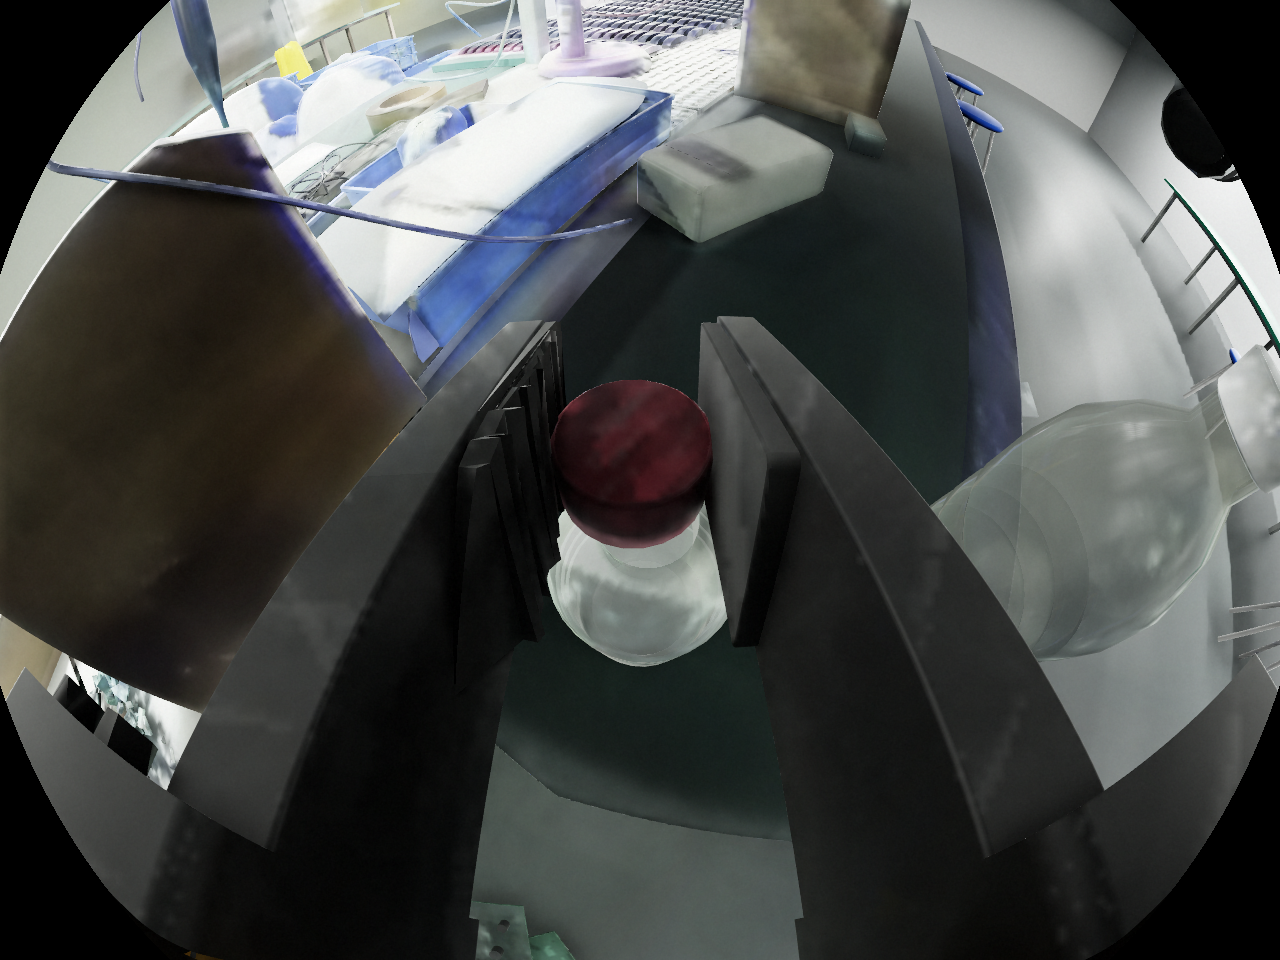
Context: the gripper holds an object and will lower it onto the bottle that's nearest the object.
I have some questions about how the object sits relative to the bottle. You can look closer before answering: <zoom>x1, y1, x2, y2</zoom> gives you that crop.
<zoom>500, 390, 730, 620</zoom>
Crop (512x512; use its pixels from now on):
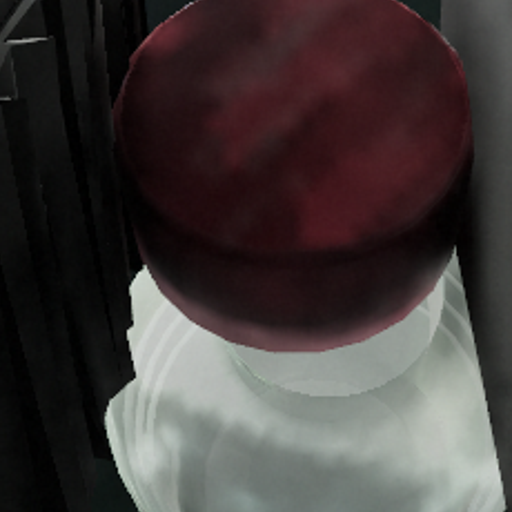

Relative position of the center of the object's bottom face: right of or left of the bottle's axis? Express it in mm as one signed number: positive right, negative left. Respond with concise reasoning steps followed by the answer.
Leading end at (296, 211), bottle at (329, 283)
Gap along the axis ≈ 18.4 mm
Pushed straight on, it lands at (299, 288)
Its miss has a component of 30.0 px left
Scale that way ≈ 10.55 px/mm
Offset = 30.0 / 10.55 = 2.8 mm
=> -2.8

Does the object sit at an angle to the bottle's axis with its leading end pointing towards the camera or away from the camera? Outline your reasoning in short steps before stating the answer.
Leading end at (296, 211)
10 mm back along its center line: (294, 134)
If it were straight, that would be at (294, 153)
The difference has a component of 19.4 px away from the camera
At about 12.75 px/mm, that's 19.4 / 12.75 = 1.5 mm
Its top leans asin(1.5 / 10) = 9° that way, so its leading end points towards the camera
=> towards

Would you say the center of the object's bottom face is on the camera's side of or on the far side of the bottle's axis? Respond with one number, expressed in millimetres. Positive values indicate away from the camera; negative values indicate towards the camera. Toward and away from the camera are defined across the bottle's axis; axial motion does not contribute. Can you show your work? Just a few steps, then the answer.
Leading end at (296, 211), bottle at (329, 283)
Gap along the axis ≈ 18.4 mm
Pushed straight on, it lands at (299, 288)
Its miss has a component of 5.4 px towards the camera
Scale that way ≈ 9.94 px/mm
Offset = 5.4 / 9.94 = 0.5 mm
=> -0.5
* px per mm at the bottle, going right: 10.5
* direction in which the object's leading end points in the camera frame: [0.00, 0.54, 0.84]
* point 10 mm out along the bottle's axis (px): (331, 244)
